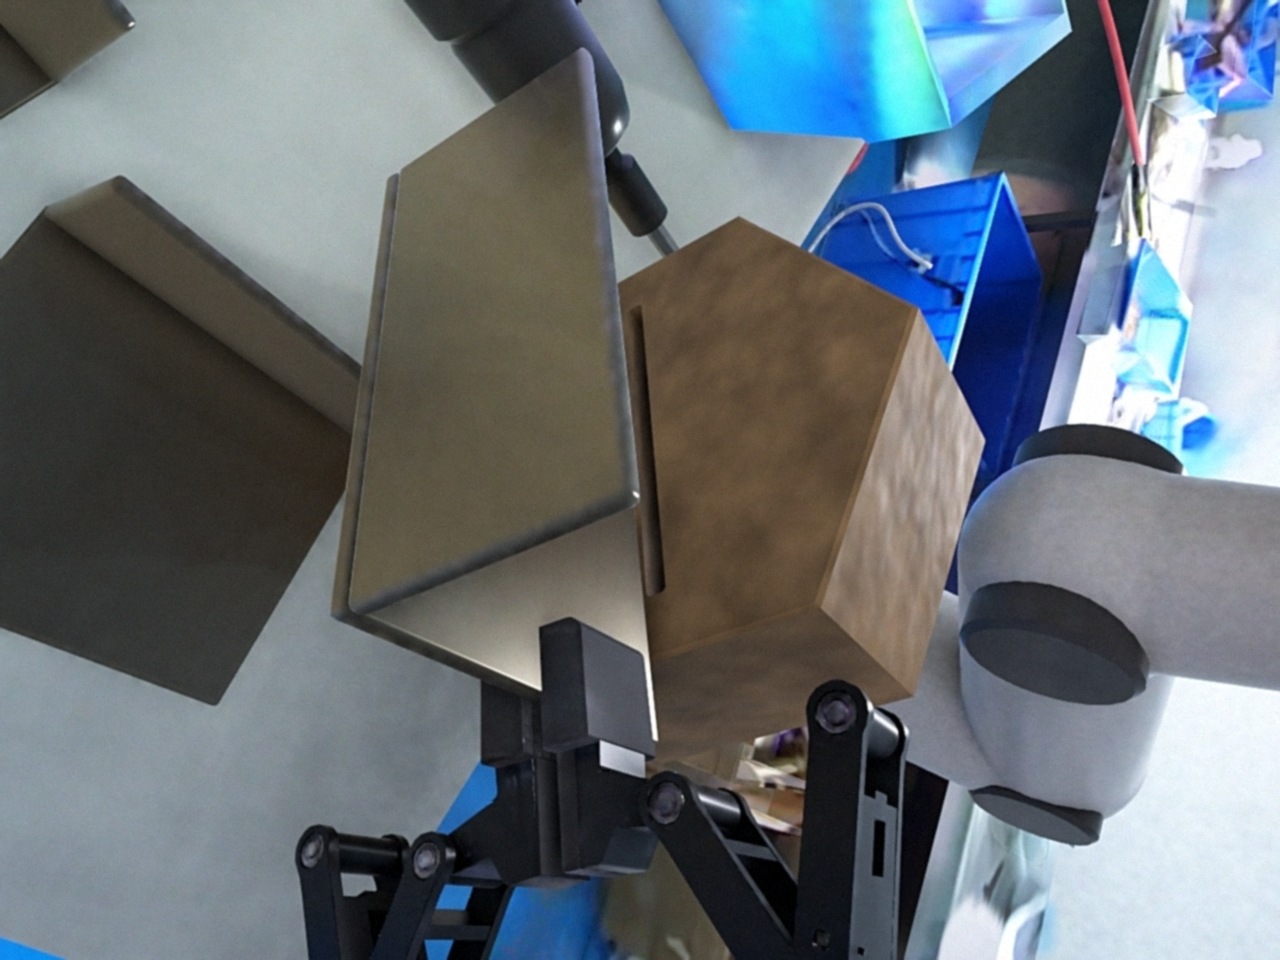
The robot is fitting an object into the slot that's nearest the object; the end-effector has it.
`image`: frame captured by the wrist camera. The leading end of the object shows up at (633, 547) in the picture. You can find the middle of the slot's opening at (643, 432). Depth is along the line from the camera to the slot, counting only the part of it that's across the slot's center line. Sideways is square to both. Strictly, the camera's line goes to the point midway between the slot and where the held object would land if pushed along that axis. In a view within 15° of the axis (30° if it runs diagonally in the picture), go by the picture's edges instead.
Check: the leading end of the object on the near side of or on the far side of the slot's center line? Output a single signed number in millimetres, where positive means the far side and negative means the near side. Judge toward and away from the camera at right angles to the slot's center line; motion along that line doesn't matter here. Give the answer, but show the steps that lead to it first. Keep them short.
Leading end at (633, 547), slot at (643, 432)
Gap along the axis ≈ 2.0 mm
Pushed straight in, it lands at (638, 551)
Its miss has a component of 74.9 px to the near side
Scale that way ≈ 3.31 px/mm
Offset = 74.9 / 3.31 = 22.6 mm
Final answer: -22.6
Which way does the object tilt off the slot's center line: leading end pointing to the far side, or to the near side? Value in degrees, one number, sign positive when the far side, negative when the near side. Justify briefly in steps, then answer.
Leading end at (633, 547)
50 mm back along its center line: (465, 422)
If it were straight, that would be at (459, 413)
The difference has a component of 9.9 px to the near side
At about 3.46 px/mm, that's 9.9 / 3.46 = 2.9 mm
Its rear end leans asin(2.9 / 50) = 3° that way, so its leading end points to the far side
Final answer: 3
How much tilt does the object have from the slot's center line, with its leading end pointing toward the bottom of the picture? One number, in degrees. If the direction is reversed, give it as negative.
0
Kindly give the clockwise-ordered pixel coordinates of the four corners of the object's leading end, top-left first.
(612, 400), (624, 395), (660, 740), (645, 745)
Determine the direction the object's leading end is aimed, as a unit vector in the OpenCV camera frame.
[0.52, 0.45, 0.73]
